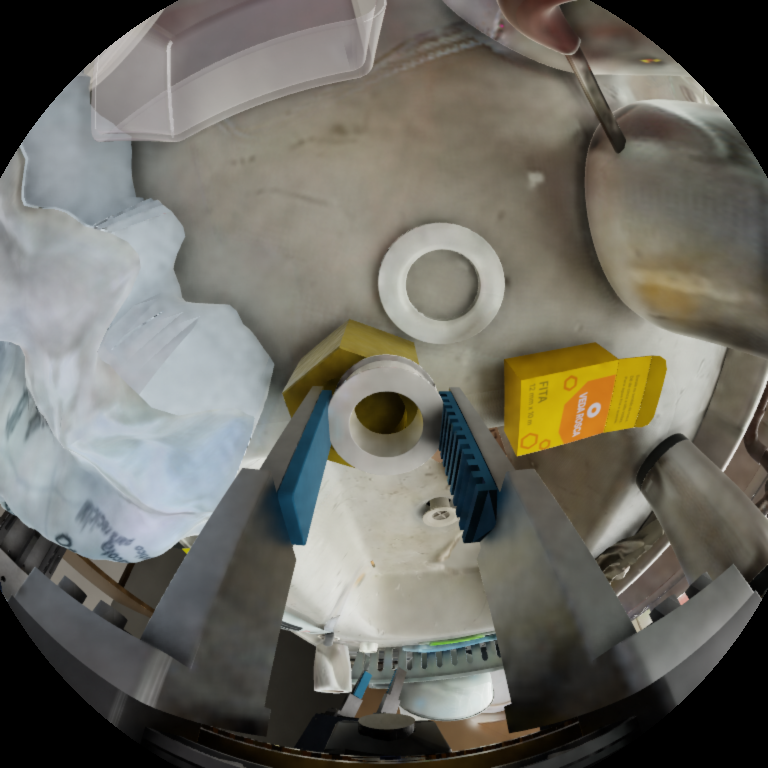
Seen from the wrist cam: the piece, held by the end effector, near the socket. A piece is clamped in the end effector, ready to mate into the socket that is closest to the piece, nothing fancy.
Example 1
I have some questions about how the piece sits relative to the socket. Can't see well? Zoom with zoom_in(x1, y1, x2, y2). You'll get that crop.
zoom_in(260, 230, 560, 530)
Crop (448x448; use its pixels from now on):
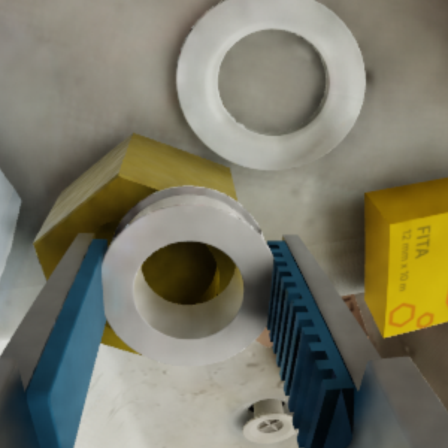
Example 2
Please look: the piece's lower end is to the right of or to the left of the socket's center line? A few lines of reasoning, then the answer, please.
Leading end at (188, 262), socket at (144, 282)
Gap along the axis ≈ 4.0 mm
Pushed straight in, it lands at (188, 253)
Its miss has a component of 41.9 px right
Scale that way ≈ 4.1 px/mm
Offset = 41.9 / 4.1 = 10.2 mm
Answer: right
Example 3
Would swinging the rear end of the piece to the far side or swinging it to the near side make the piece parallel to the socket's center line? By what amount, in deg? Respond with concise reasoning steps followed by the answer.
If it were straight, the piece would be seen about 34° from end-on
It's seen about 23° from end-on
Its rear end leans 34 - 23 = 11° to the near side, so its leading end points to the far side
Answer: 11° to the far side
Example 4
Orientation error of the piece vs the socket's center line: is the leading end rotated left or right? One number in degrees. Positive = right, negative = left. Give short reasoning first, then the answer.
Leading end at (188, 262)
10 mm back along its center line: (188, 281)
If it were straight, that would be at (188, 288)
The difference has a component of 0.6 px left
At about 4.72 px/mm, that's 0.6 / 4.72 = 0.1 mm
Its rear end leans asin(0.1 / 10) = 1° that way, so its leading end points right
Answer: +1
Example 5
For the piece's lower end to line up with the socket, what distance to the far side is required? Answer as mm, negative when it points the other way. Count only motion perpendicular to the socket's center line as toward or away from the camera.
+9.6
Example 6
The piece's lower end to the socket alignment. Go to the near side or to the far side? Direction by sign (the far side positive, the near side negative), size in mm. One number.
+9.6
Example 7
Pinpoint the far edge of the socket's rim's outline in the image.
(142, 337)
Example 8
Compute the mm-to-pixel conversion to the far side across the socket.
3.2
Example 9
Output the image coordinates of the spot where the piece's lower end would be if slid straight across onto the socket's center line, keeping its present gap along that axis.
(143, 292)
